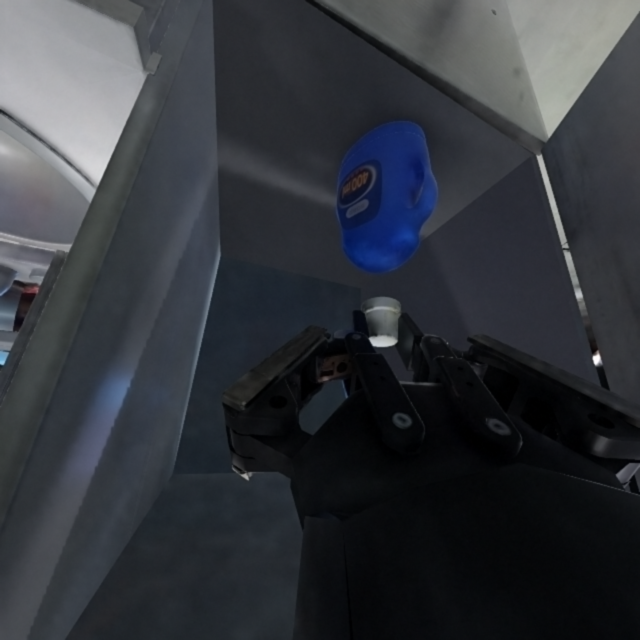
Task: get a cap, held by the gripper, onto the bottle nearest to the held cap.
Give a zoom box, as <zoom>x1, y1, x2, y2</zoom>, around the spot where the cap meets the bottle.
<zoom>310, 220, 450, 360</zoom>
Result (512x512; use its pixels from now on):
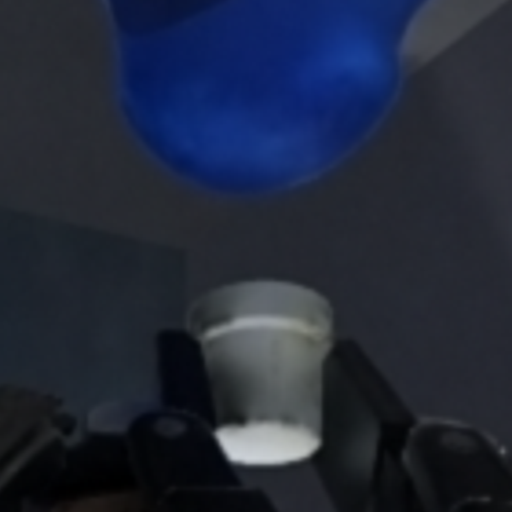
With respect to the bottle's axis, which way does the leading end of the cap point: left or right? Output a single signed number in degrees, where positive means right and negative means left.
0
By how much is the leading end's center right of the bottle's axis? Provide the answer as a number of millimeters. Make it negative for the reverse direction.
-2
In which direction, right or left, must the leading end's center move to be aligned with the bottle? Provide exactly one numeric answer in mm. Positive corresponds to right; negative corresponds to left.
2
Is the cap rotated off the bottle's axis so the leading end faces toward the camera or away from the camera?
away
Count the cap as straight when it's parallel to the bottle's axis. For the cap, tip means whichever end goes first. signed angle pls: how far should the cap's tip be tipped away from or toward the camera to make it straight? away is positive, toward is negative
-7°
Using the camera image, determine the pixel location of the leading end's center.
(257, 316)
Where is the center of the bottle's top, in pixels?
(267, 177)
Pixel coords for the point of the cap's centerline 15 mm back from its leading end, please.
(259, 392)
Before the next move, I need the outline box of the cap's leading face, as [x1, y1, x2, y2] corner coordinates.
[186, 279, 331, 348]
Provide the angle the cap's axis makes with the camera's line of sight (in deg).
61
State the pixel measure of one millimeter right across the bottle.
5.5
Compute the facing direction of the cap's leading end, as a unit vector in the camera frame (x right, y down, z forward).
[0.08, -0.90, 0.43]
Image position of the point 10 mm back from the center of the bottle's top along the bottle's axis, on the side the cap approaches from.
(268, 224)
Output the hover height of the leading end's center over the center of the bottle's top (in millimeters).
28
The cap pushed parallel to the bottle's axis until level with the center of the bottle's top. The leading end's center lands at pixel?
(254, 177)
